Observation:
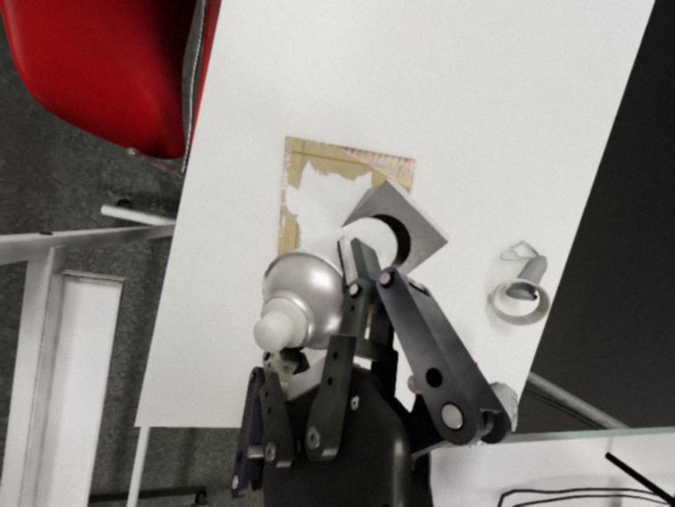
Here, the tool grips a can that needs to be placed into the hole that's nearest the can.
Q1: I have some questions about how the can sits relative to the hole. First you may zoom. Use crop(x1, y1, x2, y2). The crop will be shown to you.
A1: crop(170, 120, 450, 400)
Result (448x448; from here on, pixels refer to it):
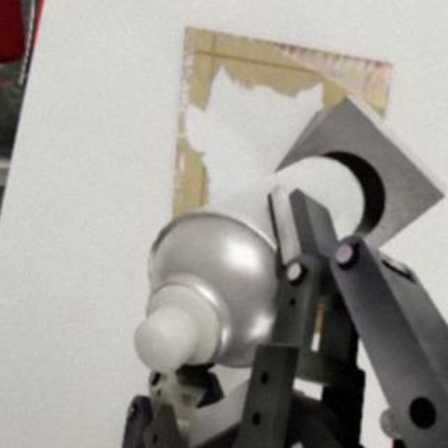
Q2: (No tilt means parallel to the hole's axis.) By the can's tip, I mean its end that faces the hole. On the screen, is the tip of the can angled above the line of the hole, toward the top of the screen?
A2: Yes
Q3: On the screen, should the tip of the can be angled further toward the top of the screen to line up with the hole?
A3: No
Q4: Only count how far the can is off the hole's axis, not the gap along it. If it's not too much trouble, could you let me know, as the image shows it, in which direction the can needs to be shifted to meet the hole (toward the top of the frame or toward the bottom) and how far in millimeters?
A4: Toward the top of the frame, 3.1 mm
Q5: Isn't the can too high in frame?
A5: No
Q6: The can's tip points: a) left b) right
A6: a
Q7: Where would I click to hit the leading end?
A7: (318, 202)
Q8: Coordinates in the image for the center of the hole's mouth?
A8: (337, 198)
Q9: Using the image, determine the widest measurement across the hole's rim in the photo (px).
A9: 93 px
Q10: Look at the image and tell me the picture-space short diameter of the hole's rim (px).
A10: 89 px
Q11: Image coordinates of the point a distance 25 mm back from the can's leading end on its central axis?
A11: (308, 211)
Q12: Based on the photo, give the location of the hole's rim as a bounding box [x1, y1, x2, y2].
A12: [293, 151, 385, 242]
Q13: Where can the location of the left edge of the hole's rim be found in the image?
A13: (293, 194)
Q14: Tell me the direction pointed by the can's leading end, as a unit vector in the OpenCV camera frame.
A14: [0.38, -0.27, 0.88]
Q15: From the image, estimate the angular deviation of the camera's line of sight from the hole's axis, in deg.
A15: 19°
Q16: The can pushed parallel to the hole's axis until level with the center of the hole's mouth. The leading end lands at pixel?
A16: (319, 200)
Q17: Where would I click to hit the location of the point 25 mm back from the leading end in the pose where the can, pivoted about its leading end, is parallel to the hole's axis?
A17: (306, 210)
